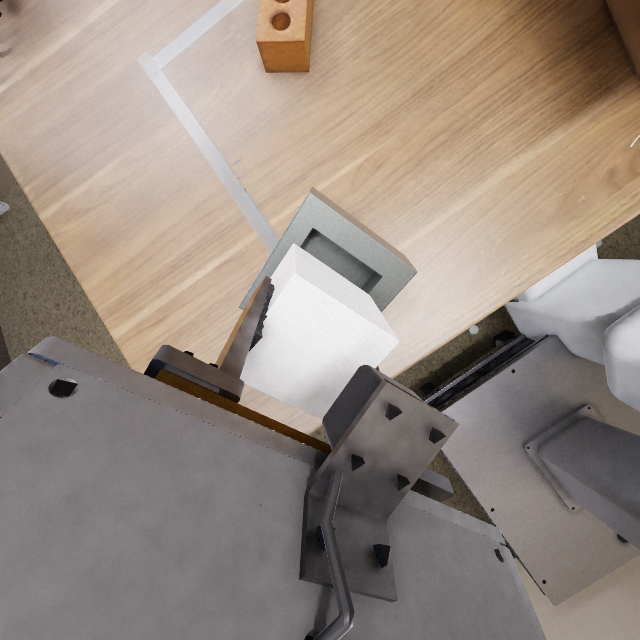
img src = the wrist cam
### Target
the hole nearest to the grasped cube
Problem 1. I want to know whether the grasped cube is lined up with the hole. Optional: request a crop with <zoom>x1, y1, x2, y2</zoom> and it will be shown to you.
<zoom>190, 180, 430, 420</zoom>
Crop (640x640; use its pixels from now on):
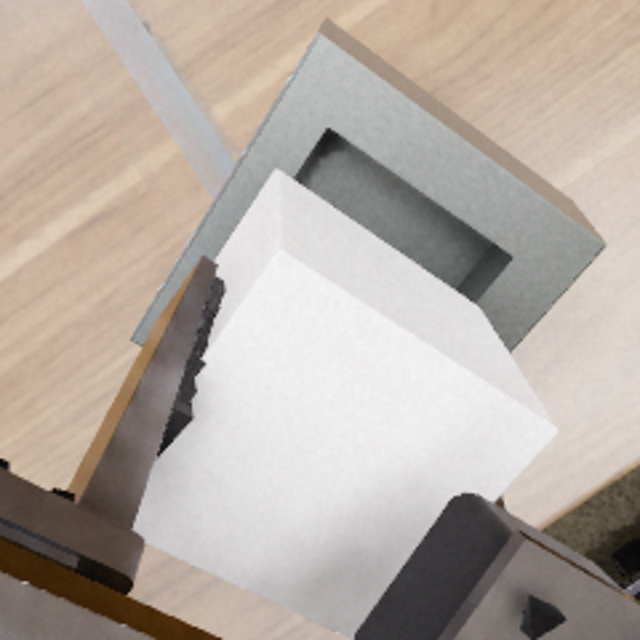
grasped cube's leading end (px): (311, 339)
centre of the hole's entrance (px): (358, 283)
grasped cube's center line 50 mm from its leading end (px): (322, 435)
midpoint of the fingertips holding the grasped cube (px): (329, 382)
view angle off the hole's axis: 23 deg
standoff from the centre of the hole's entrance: 31.6 mm
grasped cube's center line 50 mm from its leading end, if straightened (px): (297, 445)
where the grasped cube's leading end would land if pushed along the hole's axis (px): (317, 292)

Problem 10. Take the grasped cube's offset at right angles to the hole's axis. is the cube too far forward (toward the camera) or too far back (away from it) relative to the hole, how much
too far back, 3.9 mm

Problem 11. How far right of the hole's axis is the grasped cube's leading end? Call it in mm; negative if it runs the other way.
-12.1

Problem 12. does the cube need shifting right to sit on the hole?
yes

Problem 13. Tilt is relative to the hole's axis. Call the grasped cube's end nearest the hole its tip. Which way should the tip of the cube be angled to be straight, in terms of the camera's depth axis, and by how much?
Toward the camera, 3°

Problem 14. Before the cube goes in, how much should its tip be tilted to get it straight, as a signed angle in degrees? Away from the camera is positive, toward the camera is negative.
-3°

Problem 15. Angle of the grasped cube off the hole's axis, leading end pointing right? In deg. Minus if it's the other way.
-6

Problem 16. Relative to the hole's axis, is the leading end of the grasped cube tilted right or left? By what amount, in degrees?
left, 6 deg
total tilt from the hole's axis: 7 deg
